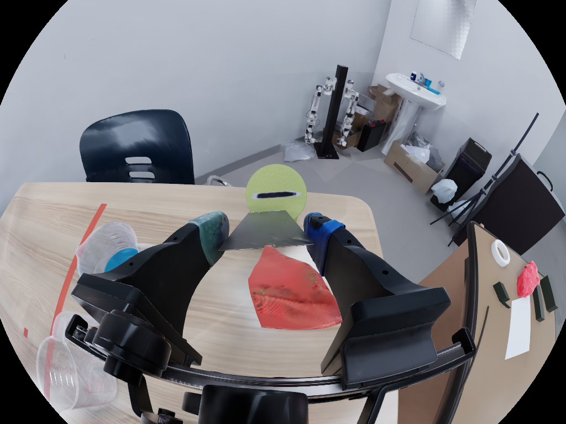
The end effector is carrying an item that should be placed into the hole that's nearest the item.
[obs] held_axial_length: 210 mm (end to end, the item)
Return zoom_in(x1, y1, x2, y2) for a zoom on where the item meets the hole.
zoom_in(220, 150, 330, 260)
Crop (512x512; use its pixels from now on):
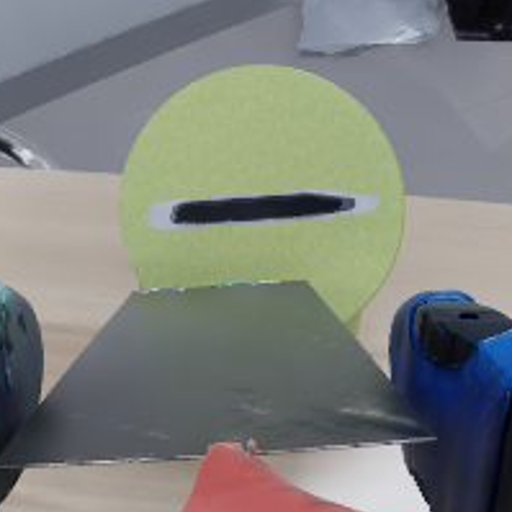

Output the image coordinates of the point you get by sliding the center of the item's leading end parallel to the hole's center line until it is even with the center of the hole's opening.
[219, 281]

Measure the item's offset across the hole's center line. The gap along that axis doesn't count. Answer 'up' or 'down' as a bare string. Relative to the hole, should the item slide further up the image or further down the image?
up

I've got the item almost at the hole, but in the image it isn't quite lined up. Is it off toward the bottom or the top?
bottom

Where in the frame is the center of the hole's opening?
[263, 208]

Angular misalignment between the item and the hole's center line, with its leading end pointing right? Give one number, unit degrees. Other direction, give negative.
-1

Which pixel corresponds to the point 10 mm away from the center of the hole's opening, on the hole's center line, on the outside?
[264, 208]

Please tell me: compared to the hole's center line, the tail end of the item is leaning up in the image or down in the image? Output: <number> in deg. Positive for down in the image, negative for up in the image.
1

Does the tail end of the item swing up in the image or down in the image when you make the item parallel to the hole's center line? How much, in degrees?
1° up

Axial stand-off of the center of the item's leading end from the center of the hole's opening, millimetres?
Can't tell exactly from nearly end-on: roughly 0 to 25 mm. A side view would help.

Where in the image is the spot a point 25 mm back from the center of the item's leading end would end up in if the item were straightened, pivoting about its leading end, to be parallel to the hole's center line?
[218, 296]

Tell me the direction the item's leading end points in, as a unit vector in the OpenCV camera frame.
[-0.09, -0.10, 0.99]

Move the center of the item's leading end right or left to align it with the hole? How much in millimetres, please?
11.8 mm right

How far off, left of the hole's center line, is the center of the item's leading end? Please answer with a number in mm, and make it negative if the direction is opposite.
11.8

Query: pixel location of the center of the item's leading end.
[218, 286]
